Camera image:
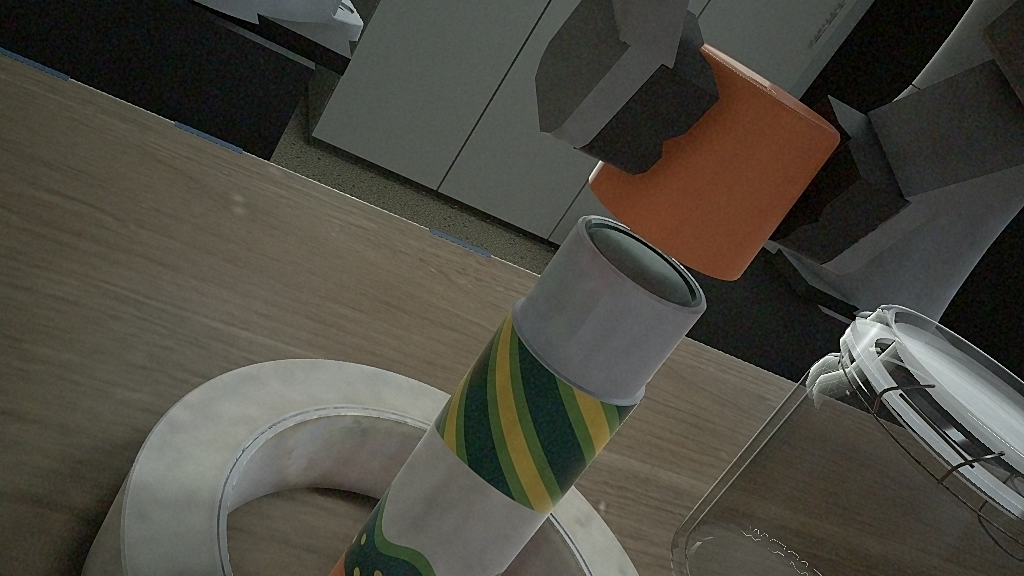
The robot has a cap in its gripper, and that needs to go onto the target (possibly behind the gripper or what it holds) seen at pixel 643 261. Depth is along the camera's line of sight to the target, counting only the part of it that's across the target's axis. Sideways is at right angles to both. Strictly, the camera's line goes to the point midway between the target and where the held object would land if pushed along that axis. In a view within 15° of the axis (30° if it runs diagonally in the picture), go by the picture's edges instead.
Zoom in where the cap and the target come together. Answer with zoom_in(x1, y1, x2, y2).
zoom_in(450, 0, 800, 350)
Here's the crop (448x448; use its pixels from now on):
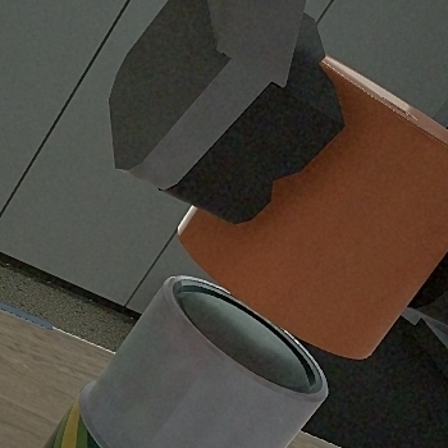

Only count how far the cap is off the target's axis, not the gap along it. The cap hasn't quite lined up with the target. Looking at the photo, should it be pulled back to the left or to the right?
It should be pulled back to the right.

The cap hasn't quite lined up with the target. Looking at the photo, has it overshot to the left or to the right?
It has overshot to the left.

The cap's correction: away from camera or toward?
Away from the camera.

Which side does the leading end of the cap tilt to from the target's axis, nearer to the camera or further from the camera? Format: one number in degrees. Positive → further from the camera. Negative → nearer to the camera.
-1

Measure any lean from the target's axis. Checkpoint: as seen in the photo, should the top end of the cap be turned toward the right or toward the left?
right

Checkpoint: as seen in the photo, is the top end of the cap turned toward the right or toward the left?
left

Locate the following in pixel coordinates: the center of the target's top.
(248, 334)

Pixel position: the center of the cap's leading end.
(274, 288)

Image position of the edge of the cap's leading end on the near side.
(256, 312)

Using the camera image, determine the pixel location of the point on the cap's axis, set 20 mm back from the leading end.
(376, 140)

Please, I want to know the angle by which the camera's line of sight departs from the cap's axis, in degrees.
76°

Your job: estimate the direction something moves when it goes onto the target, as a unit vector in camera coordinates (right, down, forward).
[-0.51, 0.76, 0.40]

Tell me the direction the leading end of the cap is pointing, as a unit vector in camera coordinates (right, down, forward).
[-0.50, 0.78, 0.38]

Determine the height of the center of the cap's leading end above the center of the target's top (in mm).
8.2 mm

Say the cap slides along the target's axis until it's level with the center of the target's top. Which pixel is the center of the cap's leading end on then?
(234, 343)
